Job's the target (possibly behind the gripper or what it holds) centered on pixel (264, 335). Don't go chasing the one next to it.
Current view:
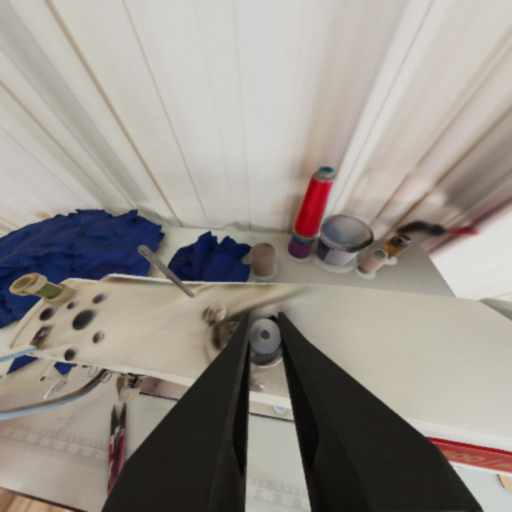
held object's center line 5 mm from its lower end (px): (264, 336)
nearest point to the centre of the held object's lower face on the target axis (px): (264, 335)
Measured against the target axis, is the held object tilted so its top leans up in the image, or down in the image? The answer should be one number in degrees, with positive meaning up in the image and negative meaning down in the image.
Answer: +3
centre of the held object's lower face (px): (264, 337)
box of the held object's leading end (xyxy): [250, 321, 279, 355]
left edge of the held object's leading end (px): (249, 337)
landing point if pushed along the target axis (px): (264, 337)
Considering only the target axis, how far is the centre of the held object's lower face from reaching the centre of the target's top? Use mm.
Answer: Unclear from nearly end-on: probably 0 to 6 mm. A look from the side would help.
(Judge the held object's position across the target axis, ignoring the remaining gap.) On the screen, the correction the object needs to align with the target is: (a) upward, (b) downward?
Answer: (a) upward
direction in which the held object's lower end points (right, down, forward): [0.04, 0.62, 0.79]
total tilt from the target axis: 3 deg
